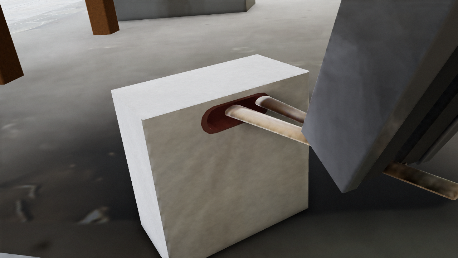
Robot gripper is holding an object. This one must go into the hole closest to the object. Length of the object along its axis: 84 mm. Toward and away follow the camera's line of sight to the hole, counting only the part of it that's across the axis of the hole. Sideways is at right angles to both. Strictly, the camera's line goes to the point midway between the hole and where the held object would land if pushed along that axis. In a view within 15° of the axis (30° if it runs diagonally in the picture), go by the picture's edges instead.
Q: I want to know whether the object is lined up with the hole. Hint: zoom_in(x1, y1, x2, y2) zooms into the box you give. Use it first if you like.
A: zoom_in(150, 60, 290, 200)
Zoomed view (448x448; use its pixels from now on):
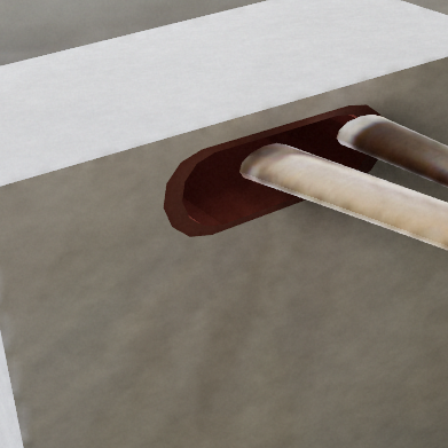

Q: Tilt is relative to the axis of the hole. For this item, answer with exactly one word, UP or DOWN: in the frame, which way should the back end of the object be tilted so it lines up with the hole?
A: DOWN

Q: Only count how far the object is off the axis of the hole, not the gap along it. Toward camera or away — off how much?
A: 1.0 mm away from the camera.

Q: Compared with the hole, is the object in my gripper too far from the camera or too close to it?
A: It's too far from the camera.

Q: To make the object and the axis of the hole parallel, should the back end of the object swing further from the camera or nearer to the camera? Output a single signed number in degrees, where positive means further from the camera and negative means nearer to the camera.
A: -1
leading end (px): (309, 144)
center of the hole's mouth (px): (279, 169)
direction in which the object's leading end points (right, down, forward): [-0.56, -0.28, 0.78]
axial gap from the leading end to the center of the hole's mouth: 1.6 mm
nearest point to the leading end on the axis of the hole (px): (286, 173)
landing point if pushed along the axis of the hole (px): (303, 141)
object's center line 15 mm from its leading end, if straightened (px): (380, 181)
